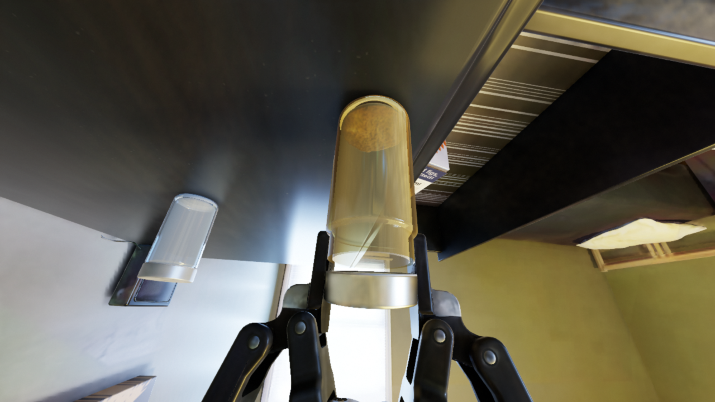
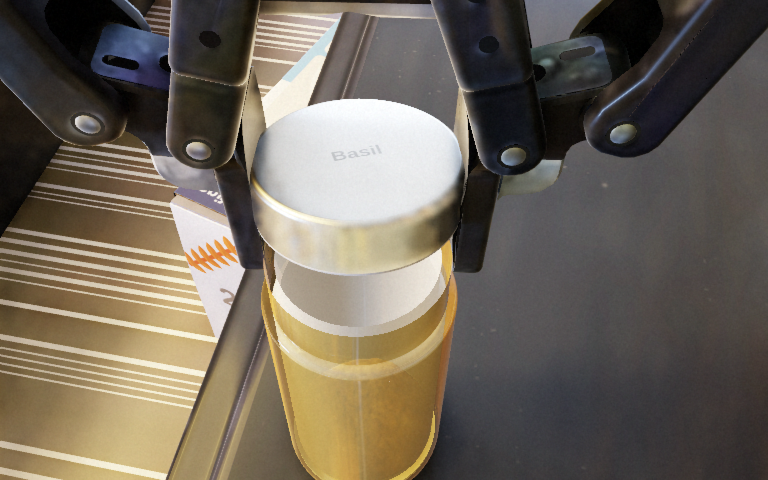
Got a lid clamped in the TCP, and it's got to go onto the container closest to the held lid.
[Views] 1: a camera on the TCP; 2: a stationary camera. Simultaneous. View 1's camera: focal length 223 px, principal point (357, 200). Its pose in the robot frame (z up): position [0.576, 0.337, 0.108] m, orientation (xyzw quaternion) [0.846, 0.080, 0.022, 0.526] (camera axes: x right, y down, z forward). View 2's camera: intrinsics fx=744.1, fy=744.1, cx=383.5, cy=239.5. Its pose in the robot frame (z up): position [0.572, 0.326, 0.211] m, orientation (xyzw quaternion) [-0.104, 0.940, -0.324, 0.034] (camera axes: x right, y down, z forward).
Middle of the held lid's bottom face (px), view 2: (358, 204)
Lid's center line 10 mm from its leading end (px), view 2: (356, 166)
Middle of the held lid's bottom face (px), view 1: (370, 272)
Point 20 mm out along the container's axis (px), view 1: (370, 281)
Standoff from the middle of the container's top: 14.1 mm
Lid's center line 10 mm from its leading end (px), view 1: (370, 293)
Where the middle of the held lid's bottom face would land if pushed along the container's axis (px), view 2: (359, 244)

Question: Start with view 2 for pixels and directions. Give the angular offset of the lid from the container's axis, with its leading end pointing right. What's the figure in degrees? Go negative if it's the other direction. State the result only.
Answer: 0
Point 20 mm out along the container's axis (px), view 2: (357, 228)

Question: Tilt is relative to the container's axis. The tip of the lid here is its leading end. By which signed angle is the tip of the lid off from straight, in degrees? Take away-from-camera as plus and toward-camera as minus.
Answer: -10°

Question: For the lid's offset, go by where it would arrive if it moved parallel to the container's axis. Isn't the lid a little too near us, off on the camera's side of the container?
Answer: No

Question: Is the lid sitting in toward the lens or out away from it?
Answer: out
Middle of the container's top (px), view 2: (359, 286)
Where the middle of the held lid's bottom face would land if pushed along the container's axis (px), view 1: (371, 244)
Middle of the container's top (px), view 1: (371, 237)

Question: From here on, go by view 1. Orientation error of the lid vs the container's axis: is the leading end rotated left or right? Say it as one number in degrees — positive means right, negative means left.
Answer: 0
